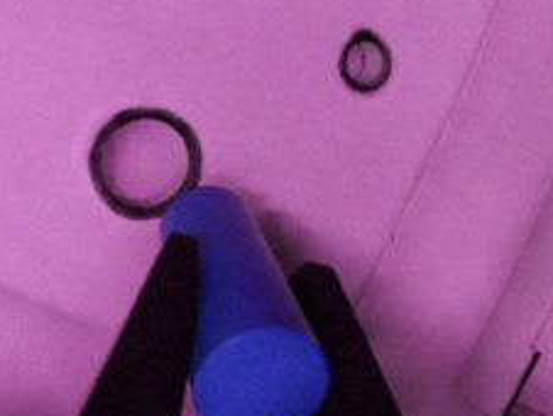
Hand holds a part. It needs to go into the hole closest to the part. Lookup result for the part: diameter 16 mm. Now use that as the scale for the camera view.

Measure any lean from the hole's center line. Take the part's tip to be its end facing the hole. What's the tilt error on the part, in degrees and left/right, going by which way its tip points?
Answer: 8° right
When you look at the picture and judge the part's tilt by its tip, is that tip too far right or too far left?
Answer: The tip is too far right.
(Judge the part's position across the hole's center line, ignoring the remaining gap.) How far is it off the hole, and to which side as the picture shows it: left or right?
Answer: 6.2 mm to the right
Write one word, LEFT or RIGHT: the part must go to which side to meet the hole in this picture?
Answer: LEFT
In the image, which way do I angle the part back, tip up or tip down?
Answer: Tip down
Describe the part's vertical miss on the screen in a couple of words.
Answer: Too far down
